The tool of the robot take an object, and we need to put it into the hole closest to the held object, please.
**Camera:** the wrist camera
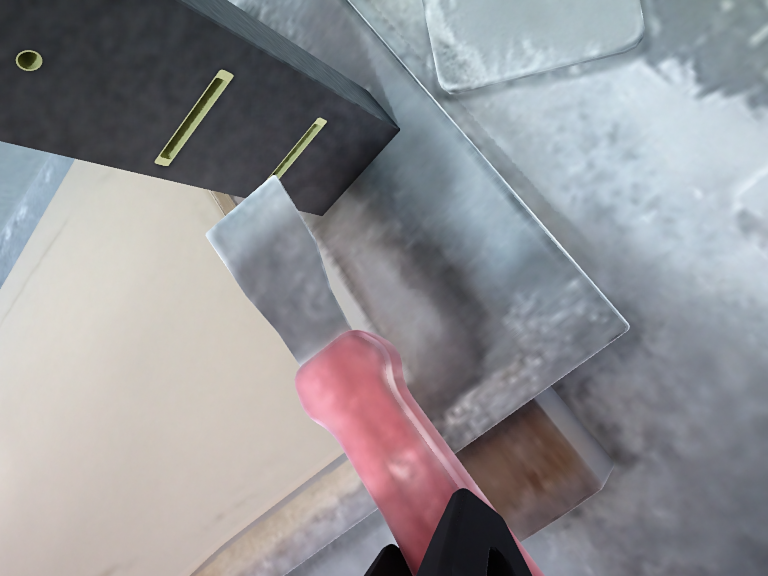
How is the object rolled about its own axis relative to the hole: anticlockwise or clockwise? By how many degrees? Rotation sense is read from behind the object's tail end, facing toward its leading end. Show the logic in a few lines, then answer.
Across its leading end, its midline runs from [206, 233] to [273, 173]
Matched to the hole, that would run from [212, 235] to [267, 170]
So it's rolled about 11° clockwise
Final answer: 11 deg clockwise

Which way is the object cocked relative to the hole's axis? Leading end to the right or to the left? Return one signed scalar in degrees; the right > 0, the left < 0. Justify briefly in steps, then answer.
Leading end at [239, 204]
50 mm back along its center line: [321, 335]
If it were straight, that would be at [324, 332]
The difference has a component of 3.7 px to the left
At about 3.65 px/mm, that's 3.7 / 3.65 = 1.0 mm
Its tail end leans asin(1.0 / 50) = 1° that way, so its leading end points to the right
Final answer: 1

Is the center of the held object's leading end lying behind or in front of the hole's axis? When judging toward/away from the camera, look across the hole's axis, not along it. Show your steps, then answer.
Leading end at [239, 204], hole at [192, 120]
Gap along the axis ≈ 31.7 mm
Pushed straight in, it lands at [193, 134]
Its miss has a component of 12.8 px away from the viewer
Scale that way ≈ 2.3 px/mm
Offset = 12.8 / 2.3 = 5.6 mm
Final answer: Behind

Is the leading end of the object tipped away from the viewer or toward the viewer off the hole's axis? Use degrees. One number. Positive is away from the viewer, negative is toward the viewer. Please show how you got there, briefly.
If it were straight, the object would be seen about 55° from end-on
It's seen about 56° from end-on
Its tail end leans 56 - 55 = 1° away from the viewer, so its leading end points toward the viewer
Final answer: -1
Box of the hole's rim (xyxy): [159, 76, 228, 159]
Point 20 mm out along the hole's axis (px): [222, 163]
